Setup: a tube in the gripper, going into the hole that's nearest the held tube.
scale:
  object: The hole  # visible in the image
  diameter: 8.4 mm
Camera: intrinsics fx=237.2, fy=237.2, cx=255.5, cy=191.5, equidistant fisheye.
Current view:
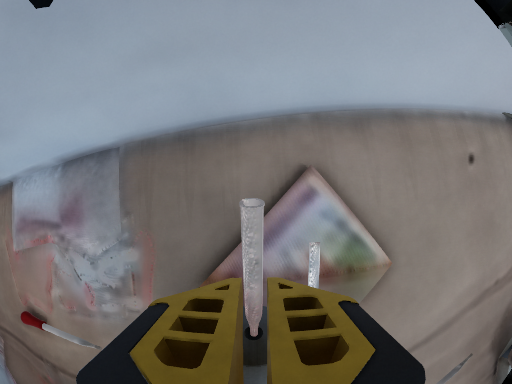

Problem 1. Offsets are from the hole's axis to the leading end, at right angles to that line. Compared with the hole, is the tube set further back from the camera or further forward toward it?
Further forward

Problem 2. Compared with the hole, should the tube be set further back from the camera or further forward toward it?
Further back
